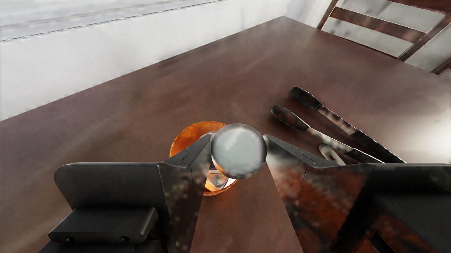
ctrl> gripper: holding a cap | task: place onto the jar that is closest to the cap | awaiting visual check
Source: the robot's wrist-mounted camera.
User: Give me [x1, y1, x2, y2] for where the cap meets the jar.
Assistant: [170, 60, 340, 230]
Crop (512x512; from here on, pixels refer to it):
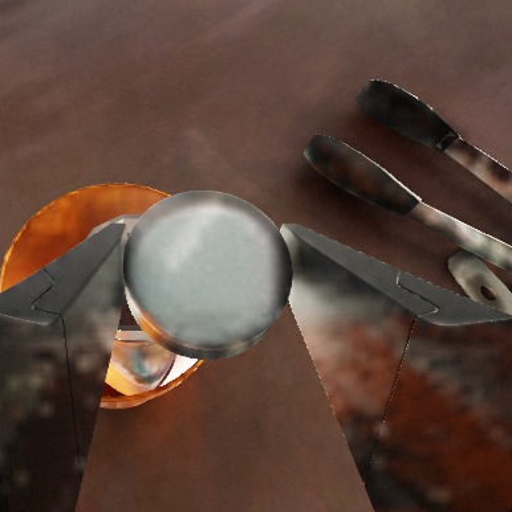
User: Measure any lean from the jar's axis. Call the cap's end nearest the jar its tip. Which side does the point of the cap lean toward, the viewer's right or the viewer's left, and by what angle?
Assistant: The viewer's right, 4°
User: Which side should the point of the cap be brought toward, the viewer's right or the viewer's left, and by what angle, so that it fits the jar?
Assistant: The viewer's left, 4°
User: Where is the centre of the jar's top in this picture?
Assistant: (137,268)
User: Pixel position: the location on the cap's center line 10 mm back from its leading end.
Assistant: (206,263)
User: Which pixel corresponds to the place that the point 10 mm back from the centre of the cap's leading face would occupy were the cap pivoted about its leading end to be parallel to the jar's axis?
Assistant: (209,262)
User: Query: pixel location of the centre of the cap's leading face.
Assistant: (202,278)
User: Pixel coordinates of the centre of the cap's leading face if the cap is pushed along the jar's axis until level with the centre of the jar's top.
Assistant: (200,284)
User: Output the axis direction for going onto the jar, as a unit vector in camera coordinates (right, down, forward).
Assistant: [-0.09, 0.55, 0.83]
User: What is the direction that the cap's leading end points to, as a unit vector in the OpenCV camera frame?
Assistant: [-0.02, 0.55, 0.84]
